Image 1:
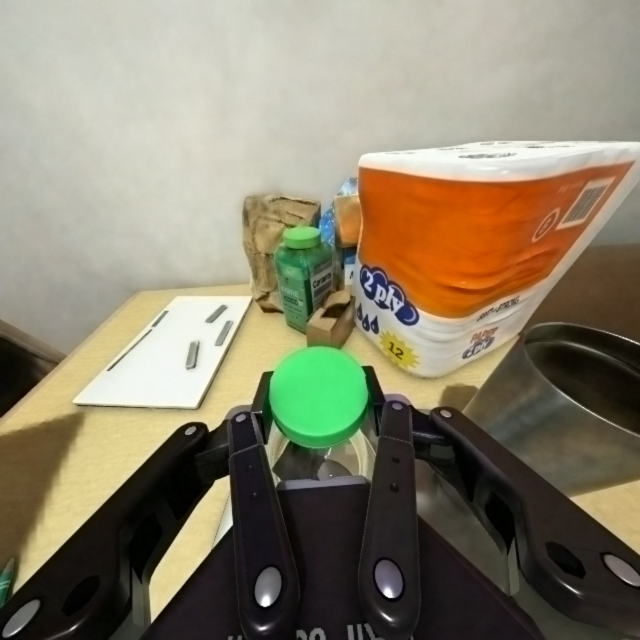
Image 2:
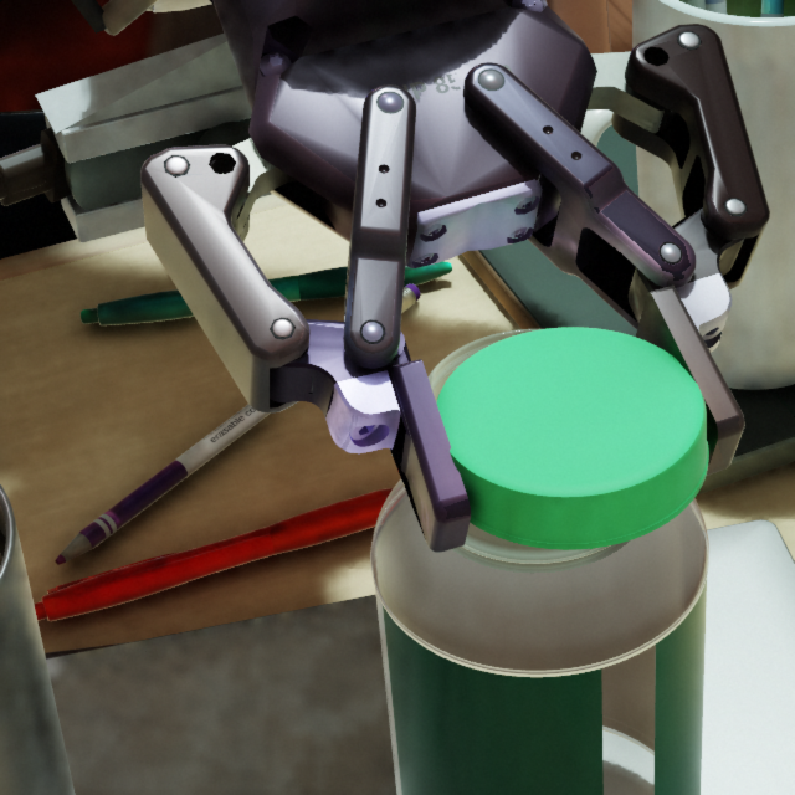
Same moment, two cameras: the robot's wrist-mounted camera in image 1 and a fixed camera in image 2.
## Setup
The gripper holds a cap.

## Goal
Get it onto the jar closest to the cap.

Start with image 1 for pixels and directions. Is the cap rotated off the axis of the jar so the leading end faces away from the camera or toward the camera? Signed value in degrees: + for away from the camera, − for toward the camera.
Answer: 0

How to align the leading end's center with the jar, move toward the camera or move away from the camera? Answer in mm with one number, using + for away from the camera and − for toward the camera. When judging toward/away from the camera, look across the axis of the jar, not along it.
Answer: -27.3

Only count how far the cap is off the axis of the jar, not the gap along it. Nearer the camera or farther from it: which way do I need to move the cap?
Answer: Nearer the camera.

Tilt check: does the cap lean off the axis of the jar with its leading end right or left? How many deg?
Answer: 0°

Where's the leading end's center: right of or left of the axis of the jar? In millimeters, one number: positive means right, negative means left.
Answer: 3.4

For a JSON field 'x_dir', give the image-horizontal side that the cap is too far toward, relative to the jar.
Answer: right

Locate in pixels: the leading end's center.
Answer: [319, 395]

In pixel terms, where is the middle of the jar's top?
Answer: [317, 447]

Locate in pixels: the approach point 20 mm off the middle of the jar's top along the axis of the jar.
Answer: [315, 432]

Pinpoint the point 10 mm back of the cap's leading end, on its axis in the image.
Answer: [318, 386]

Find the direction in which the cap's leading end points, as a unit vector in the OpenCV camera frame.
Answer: [0.03, 0.76, 0.65]

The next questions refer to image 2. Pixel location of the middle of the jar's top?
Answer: [533, 397]

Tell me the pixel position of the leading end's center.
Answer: [570, 455]

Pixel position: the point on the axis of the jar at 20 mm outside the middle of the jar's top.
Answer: [530, 327]

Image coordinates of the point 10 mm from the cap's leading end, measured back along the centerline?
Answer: [569, 420]

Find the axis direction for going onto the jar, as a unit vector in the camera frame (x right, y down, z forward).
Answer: [0.07, 0.77, 0.63]

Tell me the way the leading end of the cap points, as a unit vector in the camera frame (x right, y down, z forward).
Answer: [0.07, 0.78, 0.63]

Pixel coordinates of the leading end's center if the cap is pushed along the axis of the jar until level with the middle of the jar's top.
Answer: [570, 473]

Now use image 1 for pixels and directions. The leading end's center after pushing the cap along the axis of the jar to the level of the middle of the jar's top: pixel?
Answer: [319, 399]

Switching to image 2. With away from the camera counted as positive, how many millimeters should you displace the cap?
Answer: 26.4 mm

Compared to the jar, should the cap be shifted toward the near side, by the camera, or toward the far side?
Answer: Toward the far side, 26.4 mm.

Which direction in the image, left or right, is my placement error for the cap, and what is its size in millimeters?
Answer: Right, 7.8 mm

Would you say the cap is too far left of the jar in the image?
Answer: No
